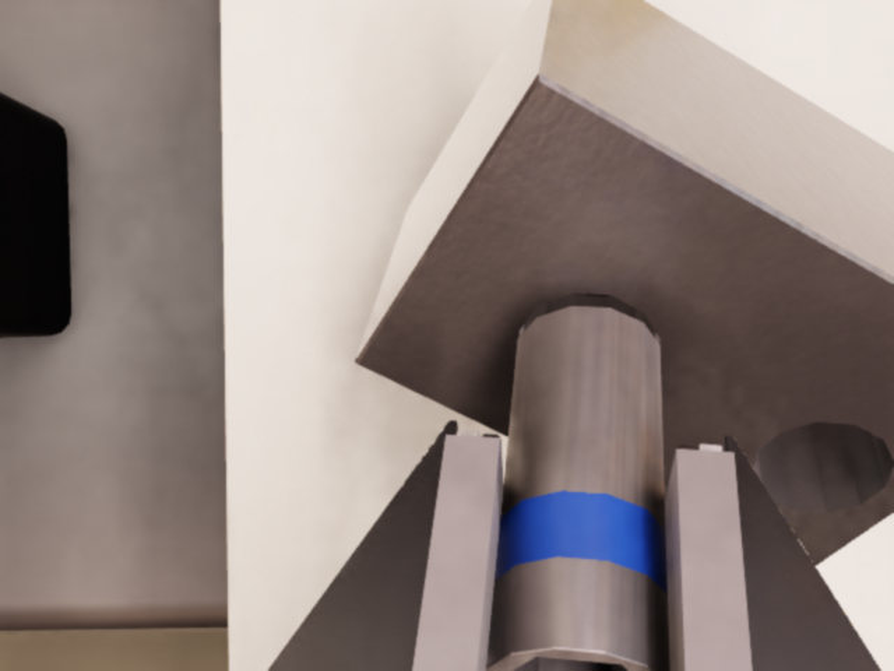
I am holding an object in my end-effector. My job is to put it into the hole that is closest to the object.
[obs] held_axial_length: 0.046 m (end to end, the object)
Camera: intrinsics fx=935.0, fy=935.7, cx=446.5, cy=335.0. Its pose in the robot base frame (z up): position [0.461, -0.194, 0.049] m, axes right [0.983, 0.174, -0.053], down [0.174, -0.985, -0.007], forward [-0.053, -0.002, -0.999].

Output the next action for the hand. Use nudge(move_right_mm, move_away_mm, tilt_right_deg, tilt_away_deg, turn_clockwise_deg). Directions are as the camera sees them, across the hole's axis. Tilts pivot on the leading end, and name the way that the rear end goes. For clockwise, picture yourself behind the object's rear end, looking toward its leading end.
nudge(0.1, 4.7, -1, -10, 0)

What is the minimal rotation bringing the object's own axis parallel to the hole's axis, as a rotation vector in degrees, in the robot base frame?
[-10, -2, -2]

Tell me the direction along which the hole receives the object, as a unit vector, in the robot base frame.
[0.00, 0.65, -0.76]

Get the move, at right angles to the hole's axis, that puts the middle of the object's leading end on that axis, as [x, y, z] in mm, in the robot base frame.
[0.8, -3.5, -3.0]

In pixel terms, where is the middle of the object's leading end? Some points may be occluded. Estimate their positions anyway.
(587, 351)

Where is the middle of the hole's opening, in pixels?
(588, 349)

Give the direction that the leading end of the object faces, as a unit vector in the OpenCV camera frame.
[0.12, -0.76, 0.64]

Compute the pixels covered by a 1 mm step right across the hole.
7.0

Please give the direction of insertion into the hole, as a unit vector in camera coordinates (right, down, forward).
[0.15, -0.64, 0.76]

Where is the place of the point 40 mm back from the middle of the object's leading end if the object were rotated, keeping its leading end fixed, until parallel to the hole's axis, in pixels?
(572, 599)

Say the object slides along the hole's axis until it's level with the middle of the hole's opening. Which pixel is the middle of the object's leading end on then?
(589, 323)

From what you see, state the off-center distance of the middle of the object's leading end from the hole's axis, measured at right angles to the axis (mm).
4.7 mm
